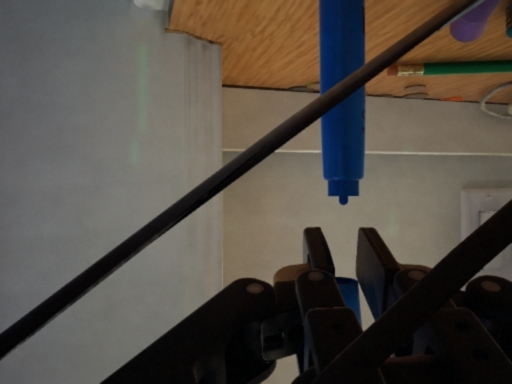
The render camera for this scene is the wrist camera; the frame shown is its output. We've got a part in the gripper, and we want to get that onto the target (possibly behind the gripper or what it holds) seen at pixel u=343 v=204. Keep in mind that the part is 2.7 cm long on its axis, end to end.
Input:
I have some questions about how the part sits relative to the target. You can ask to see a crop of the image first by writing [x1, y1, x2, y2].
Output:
[290, 180, 410, 300]
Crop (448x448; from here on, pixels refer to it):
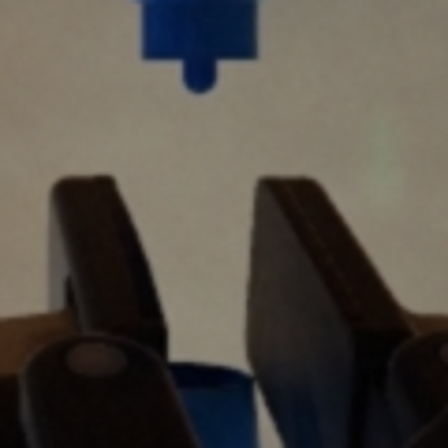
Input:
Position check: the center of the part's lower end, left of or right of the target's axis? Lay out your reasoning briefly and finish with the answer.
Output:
Leading end at (184, 375), target at (200, 91)
Gap along the axis ≈ 29.6 mm
Pushed straight on, it lands at (181, 92)
Its miss has a component of 18.6 px left
Scale that way ≈ 9.62 px/mm
Offset = 18.6 / 9.62 = 1.9 mm
Final answer: left
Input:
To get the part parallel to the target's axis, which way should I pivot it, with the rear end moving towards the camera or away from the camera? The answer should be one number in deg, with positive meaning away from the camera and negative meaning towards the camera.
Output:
0
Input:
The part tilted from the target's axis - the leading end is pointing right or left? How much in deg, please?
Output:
0 deg
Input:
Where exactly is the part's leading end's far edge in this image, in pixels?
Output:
(184, 361)
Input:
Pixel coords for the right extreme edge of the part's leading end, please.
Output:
(255, 377)
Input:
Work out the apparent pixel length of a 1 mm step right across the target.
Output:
9.5
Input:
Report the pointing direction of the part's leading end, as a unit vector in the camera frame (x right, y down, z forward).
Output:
[-0.01, -1.00, 0.00]
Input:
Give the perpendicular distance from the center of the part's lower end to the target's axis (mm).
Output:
4.2 mm
